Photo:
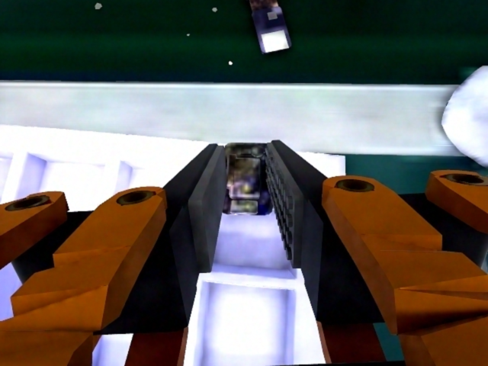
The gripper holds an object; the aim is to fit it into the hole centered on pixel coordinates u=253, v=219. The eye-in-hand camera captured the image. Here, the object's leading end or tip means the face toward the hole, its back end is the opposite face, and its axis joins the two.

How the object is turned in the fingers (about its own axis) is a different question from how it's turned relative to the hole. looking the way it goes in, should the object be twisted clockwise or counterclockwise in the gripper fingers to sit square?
counterclockwise
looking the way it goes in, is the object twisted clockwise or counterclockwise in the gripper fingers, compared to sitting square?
clockwise
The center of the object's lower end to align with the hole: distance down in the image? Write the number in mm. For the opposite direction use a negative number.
21.6
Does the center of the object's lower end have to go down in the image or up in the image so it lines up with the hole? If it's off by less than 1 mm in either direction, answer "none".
Down
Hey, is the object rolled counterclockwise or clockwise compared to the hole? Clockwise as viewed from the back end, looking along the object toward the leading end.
Counterclockwise
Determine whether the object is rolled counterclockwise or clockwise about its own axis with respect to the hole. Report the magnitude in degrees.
Counterclockwise, 3 degrees
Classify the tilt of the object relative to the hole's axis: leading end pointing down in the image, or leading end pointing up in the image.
Down
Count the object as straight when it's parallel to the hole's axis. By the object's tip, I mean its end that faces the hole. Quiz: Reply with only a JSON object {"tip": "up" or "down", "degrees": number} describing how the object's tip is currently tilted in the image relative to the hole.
{"tip": "down", "degrees": 9}
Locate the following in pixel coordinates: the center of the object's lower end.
[247, 177]
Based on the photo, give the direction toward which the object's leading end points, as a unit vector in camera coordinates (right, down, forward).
[0.03, 0.33, 0.94]
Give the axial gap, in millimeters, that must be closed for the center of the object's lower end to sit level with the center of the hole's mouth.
Unclear when looking along the axis: roughly 2 to 15 mm. A look from the side would settle it.
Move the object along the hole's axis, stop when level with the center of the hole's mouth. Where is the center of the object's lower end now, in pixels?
[247, 179]
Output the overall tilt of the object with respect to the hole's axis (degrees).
9 degrees
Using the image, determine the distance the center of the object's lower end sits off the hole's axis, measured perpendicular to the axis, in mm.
21.8 mm
